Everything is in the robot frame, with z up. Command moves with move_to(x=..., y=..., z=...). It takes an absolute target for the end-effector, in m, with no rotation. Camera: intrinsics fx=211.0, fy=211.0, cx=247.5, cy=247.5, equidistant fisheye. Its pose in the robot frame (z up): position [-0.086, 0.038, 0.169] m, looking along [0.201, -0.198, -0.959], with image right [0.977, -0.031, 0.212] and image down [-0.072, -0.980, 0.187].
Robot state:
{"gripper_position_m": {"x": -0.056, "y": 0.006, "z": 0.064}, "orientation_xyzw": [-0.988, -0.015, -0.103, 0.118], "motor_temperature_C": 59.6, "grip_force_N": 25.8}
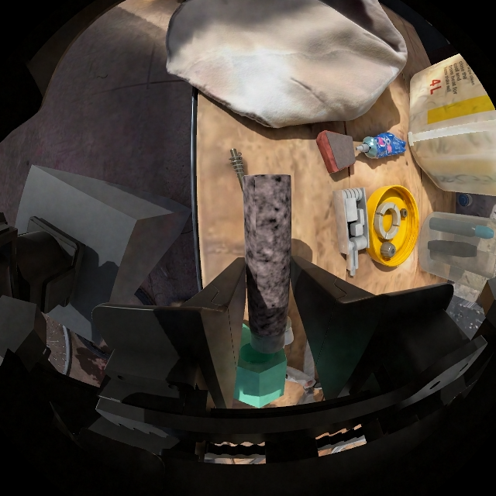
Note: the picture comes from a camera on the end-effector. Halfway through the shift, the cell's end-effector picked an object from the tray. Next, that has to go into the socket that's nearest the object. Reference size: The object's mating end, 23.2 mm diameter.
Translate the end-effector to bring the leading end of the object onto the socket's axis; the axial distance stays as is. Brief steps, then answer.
Now at {"x": -0.056, "y": 0.006, "z": 0.064}
Move by {"x": -0.007, "y": 0.000, "z": -0.002}
x: -0.056 - 0.007 = -0.063
y: 0.006 + 0.000 = 0.006
z: 0.064 - 0.002 = 0.062
Answer: move_to(x=-0.063, y=0.006, z=0.062)
